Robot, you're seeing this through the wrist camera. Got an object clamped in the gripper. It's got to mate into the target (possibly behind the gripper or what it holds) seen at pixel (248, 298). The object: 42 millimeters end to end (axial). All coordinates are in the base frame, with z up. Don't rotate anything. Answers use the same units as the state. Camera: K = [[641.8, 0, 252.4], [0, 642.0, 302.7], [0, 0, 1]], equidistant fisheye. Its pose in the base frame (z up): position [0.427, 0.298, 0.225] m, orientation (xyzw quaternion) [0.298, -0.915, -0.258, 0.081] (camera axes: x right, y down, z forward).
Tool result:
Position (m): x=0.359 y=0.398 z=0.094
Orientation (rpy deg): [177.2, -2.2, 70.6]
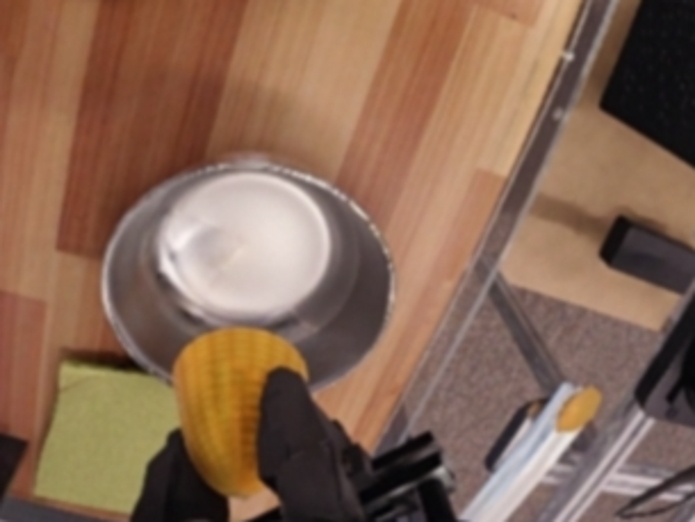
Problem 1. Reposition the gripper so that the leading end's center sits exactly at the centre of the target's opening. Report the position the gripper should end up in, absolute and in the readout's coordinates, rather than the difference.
x=0.350 y=0.407 z=0.025
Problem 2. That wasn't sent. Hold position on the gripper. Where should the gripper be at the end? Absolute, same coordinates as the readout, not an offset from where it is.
x=0.359 y=0.398 z=0.094
